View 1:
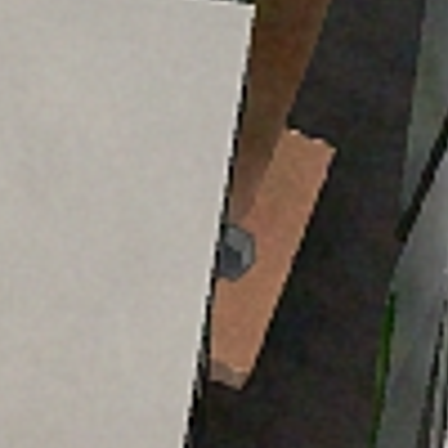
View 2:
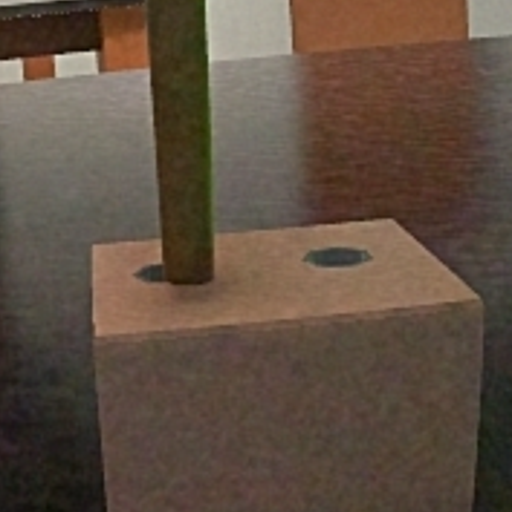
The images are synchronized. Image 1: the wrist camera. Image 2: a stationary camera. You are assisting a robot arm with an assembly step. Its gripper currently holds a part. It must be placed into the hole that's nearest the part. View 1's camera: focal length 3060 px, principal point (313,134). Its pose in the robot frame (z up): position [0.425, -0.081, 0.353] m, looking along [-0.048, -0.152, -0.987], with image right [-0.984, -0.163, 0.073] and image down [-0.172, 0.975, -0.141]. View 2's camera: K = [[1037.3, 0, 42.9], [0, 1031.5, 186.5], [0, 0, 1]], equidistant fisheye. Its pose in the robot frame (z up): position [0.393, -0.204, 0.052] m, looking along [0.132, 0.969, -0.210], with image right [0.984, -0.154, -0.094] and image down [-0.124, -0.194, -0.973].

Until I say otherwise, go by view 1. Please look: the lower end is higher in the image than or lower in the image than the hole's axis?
higher
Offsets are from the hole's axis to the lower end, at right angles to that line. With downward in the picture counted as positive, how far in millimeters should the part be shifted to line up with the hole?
+5.1 mm
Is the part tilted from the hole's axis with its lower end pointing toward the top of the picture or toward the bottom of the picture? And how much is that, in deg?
down, 0.4°
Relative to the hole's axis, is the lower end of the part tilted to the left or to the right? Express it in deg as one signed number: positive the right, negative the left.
0.9
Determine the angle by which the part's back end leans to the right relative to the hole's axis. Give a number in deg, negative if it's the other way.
-0.9
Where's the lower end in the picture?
(231,203)
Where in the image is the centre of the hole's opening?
(227,251)
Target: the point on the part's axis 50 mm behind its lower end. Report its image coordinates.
(247,135)
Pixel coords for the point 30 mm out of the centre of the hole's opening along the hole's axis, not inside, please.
(240,219)
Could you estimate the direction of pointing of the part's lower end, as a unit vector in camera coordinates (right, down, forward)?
[-0.06, 0.15, 0.99]
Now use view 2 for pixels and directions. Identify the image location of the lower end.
(190,277)
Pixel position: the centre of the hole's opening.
(169,272)
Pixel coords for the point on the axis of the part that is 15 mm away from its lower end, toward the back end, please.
(181,104)
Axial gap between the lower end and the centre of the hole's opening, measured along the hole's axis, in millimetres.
0.9 mm
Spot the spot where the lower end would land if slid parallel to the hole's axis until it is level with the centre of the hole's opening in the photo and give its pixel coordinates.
(190,287)
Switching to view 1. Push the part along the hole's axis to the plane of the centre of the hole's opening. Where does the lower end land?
(230,204)
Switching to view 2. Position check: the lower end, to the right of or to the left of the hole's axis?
right
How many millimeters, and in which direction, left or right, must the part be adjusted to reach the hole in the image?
1.8 mm, left
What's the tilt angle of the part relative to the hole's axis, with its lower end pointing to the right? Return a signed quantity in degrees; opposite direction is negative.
-1.0
